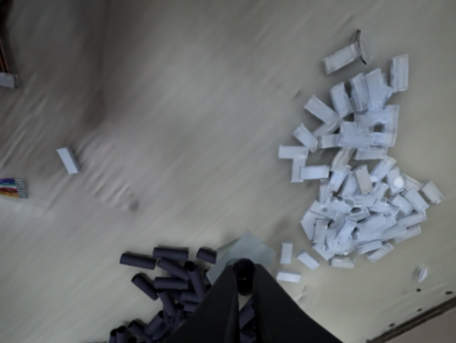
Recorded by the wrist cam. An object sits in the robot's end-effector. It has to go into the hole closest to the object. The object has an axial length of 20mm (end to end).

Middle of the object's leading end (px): [245, 286]
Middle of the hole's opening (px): [235, 268]
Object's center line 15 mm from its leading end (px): [244, 274]
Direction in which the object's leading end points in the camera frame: [0.06, 0.55, 0.83]
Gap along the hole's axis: 8.4 mm
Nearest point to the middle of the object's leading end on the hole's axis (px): [234, 262]
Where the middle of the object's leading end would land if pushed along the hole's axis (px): [245, 291]

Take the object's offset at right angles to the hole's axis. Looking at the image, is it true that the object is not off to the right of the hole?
No

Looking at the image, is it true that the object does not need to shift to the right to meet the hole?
Yes

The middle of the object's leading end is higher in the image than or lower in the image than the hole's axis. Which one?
Lower

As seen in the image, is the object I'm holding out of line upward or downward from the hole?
downward
